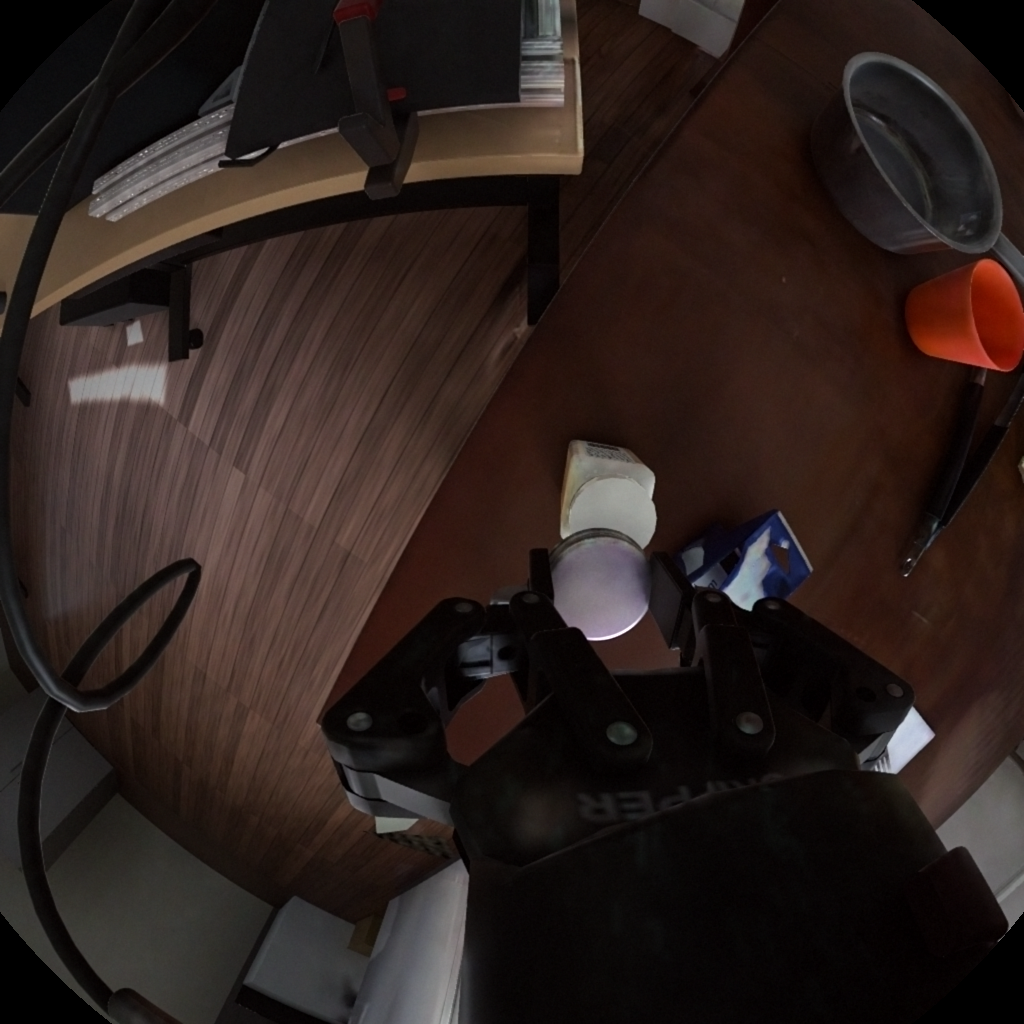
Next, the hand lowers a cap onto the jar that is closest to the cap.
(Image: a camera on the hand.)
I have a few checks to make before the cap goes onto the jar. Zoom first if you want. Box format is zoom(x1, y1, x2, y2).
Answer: zoom(460, 360, 750, 650)
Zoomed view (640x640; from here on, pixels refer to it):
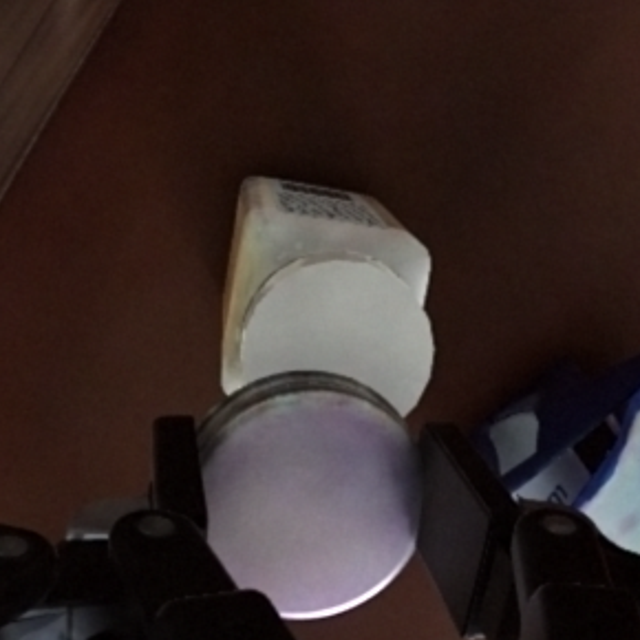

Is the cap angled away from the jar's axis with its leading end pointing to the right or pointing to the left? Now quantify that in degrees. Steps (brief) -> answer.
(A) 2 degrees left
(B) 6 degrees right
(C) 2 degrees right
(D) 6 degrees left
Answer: Leading end at (299,488)
10 mm back along its center line: (308,510)
If it were straight, that would be at (303,512)
The difference has a component of 5.7 px to the right
At about 5.89 px/mm, that's 5.7 / 5.89 = 1.0 mm
Its rear end leans asin(1.0 / 10) = 6° that way, so its leading end points to the left
=> D

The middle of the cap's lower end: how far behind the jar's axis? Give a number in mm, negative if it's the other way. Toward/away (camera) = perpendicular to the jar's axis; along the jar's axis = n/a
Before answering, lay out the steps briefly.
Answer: Leading end at (299,488), jar at (338,355)
Gap along the axis ≈ 26.0 mm
Pushed straight on, it lands at (290,434)
Its miss has a component of 63.7 px away from the viewer
Scale that way ≈ 4.68 px/mm
Offset = 63.7 / 4.68 = 13.6 mm
=> 13.6

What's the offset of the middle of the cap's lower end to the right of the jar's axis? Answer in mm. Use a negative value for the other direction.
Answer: -13.4

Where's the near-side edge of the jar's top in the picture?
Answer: (314,263)

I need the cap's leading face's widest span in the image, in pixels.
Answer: 248 px

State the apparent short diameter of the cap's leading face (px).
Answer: 222 px

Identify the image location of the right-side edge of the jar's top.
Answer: (431,330)

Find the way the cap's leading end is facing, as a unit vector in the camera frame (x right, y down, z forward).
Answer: [0.02, -0.23, 0.97]

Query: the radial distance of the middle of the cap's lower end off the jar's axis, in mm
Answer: 19.1 mm
